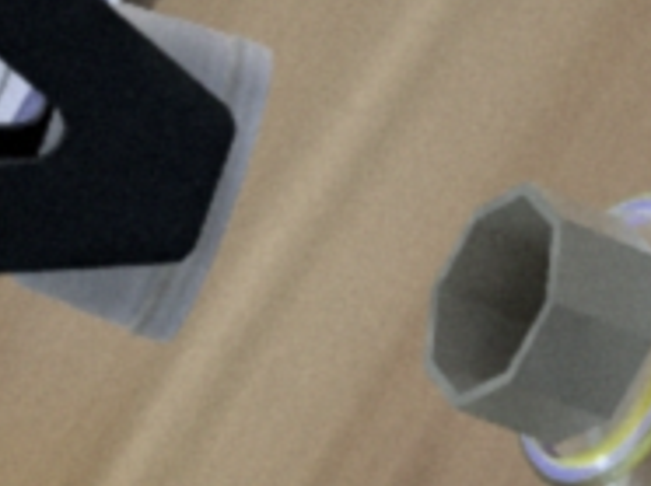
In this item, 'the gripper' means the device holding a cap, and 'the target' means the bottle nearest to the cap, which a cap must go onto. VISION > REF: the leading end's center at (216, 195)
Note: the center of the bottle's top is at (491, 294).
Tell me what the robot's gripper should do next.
Swing the cap's rear end 18° towards the camera, pivoting on its leading end. Then push it straight on.
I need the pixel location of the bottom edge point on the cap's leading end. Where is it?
(163, 343)
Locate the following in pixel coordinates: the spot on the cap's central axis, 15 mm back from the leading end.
(67, 142)
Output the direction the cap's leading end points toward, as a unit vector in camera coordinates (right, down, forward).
[0.92, 0.32, 0.20]
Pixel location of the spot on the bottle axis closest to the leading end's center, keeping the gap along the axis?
(217, 188)
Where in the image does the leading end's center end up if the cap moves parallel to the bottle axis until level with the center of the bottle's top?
(489, 301)
